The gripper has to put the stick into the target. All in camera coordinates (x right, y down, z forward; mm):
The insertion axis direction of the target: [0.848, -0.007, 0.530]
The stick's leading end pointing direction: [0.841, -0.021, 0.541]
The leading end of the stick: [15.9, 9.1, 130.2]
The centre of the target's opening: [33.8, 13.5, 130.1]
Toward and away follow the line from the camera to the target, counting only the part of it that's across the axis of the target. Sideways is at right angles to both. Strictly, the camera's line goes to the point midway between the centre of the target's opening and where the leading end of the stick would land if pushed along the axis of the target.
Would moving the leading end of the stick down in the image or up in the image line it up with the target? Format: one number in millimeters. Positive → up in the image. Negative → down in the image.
-6

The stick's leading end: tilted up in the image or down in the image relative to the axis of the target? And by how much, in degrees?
Up, 0.9°

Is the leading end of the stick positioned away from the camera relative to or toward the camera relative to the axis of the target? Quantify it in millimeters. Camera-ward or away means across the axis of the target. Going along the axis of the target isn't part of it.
Away, 9 mm

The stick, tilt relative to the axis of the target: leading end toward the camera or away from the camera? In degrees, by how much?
Away, 0.7°
